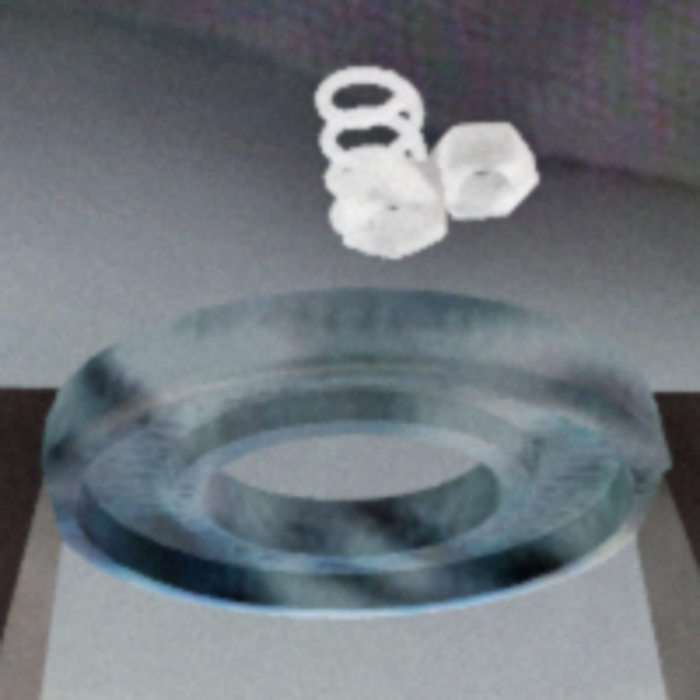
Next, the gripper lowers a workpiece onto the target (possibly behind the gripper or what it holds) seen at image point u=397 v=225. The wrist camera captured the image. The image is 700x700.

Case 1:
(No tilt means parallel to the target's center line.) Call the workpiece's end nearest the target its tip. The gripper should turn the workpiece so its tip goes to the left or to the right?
So the tip goes to the left.

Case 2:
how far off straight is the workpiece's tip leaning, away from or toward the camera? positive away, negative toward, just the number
-8.5°

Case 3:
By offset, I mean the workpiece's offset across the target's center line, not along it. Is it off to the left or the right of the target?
left

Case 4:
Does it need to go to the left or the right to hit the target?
right

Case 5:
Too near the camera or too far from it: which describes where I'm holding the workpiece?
Too near the camera.

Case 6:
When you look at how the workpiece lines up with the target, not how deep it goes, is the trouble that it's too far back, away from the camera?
No
